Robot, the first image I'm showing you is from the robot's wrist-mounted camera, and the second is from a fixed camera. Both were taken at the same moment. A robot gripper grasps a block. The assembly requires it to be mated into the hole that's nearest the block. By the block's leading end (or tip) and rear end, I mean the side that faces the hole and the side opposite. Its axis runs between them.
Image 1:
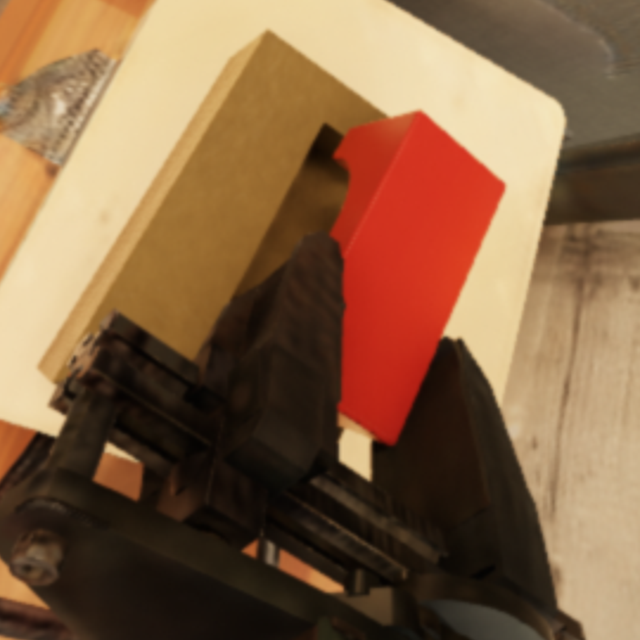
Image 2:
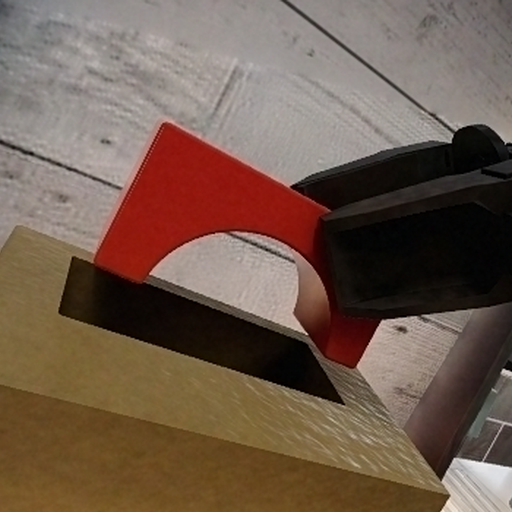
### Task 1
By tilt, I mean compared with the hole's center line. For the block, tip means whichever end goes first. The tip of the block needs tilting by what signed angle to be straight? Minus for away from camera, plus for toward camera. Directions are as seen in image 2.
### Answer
-3.5°
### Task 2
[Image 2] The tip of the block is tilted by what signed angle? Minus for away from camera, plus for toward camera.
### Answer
+3.5°
